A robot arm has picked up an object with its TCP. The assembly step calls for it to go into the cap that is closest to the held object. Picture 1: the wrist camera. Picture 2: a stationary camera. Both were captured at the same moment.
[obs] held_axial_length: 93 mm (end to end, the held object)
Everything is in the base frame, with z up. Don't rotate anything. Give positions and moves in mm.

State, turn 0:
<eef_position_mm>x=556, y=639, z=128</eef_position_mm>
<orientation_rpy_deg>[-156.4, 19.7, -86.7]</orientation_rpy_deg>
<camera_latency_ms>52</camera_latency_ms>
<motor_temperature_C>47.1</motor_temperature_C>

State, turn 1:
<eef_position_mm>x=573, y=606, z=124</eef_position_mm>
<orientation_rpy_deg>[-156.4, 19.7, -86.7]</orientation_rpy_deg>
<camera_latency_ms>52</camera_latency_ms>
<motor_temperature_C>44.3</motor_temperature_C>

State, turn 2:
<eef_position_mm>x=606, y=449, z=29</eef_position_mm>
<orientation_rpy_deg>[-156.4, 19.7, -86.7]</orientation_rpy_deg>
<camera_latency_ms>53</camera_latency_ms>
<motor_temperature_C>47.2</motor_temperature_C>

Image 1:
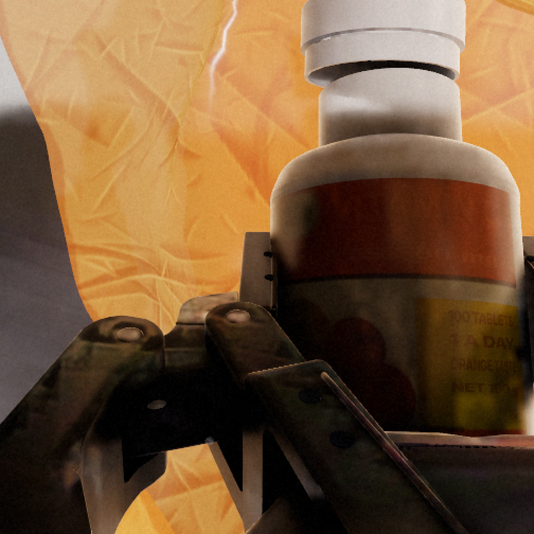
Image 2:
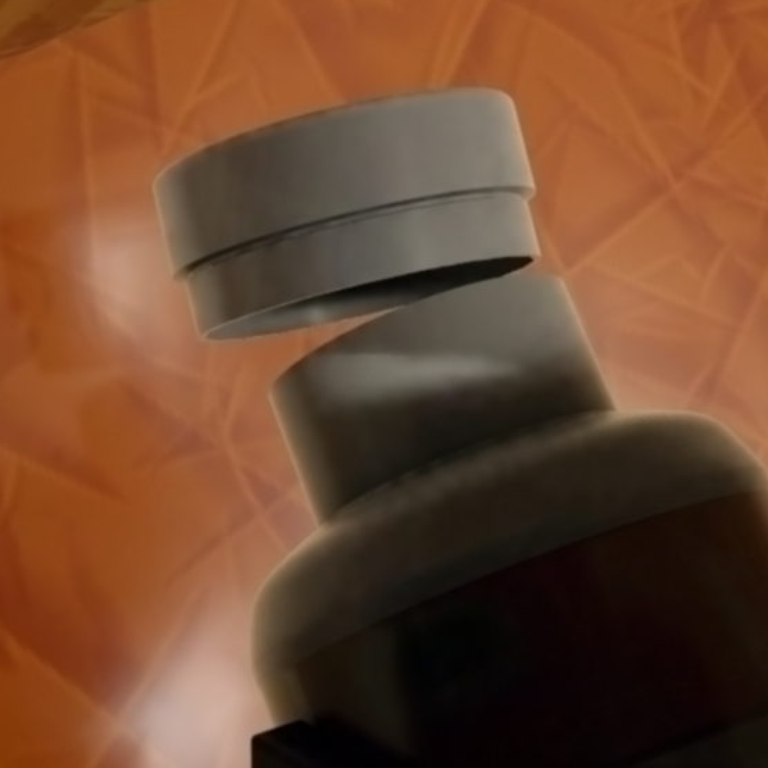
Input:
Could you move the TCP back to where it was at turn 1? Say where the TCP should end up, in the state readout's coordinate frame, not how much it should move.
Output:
x=573, y=606, z=124
